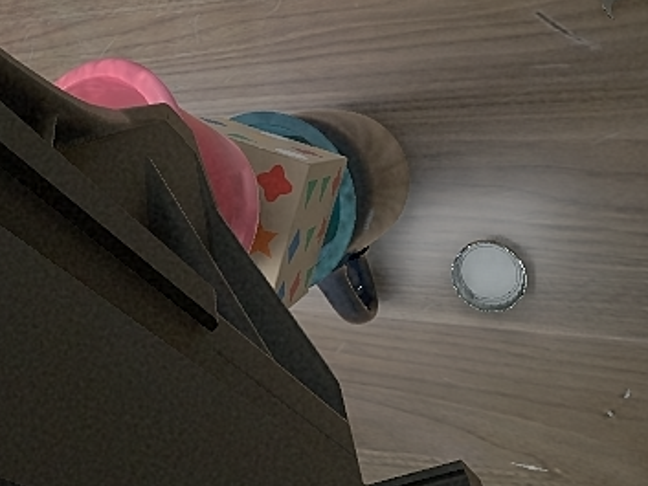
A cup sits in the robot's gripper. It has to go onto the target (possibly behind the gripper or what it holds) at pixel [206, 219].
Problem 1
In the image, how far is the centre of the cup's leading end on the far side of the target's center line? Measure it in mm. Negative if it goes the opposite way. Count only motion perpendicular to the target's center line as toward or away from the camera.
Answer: -1.9
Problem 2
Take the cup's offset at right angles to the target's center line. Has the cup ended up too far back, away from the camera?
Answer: No
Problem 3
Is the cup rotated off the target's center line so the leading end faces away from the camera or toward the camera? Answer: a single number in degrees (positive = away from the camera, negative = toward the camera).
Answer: -10.6
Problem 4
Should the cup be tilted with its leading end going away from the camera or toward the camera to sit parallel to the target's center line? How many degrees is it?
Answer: away, 10.6°
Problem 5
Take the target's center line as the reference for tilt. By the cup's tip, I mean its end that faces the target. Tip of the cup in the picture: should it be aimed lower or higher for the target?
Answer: higher
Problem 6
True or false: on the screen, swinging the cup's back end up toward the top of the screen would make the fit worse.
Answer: True
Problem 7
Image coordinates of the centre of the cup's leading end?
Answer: (189, 214)
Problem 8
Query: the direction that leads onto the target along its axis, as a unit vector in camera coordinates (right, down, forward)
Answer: [0.40, 0.03, 0.92]
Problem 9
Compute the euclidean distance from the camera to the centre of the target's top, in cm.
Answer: 22.1 cm
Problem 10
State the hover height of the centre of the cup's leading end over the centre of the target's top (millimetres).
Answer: 15.0 mm
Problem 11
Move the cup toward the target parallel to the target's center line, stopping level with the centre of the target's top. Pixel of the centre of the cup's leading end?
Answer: (209, 208)
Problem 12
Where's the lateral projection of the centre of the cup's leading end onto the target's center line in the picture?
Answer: (187, 225)
